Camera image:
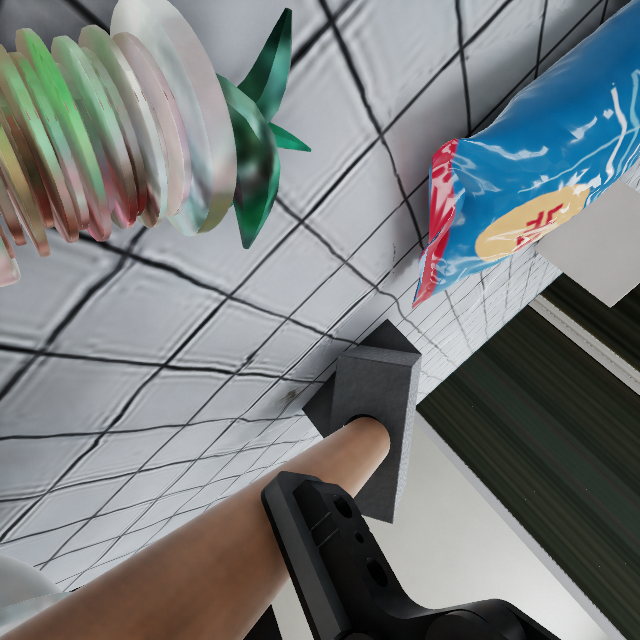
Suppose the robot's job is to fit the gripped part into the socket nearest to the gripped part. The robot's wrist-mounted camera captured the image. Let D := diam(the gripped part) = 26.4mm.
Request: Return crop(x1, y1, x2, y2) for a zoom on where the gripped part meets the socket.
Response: crop(280, 370, 450, 540)
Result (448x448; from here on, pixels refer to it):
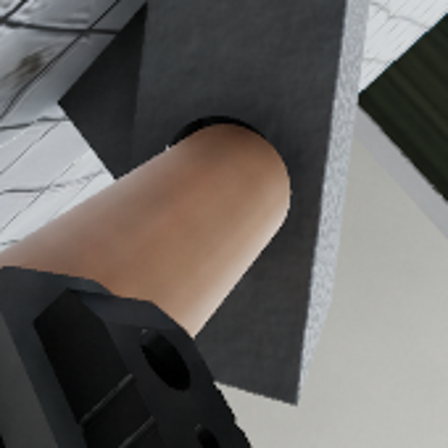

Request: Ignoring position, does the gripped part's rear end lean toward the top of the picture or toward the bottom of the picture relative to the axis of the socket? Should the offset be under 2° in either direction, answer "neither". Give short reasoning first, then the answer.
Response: Leading end at [229, 186]
50 mm back along its center line: [160, 247]
If it were straight, that would be at [163, 279]
The difference has a component of 30.8 px toward the top of the picture
At about 5.8 px/mm, that's 30.8 / 5.8 = 5.3 mm
Its rear end leans asin(5.3 / 50) = 6° that way, so its leading end points toward the bottom of the picture
=> Up

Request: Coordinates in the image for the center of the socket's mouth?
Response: [222, 177]

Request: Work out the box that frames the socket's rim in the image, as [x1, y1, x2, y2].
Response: [163, 116, 284, 239]

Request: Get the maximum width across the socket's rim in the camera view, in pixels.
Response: 129 px

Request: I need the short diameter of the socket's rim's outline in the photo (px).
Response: 115 px

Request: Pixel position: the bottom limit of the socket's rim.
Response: [222, 238]

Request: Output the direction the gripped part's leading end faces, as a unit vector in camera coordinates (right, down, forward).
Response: [0.34, 0.07, 0.94]

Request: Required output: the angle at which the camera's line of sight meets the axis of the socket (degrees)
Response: 22°

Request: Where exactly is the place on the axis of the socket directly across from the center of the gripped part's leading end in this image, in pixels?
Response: [217, 184]

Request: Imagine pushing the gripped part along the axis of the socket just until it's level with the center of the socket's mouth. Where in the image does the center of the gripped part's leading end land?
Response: [234, 178]
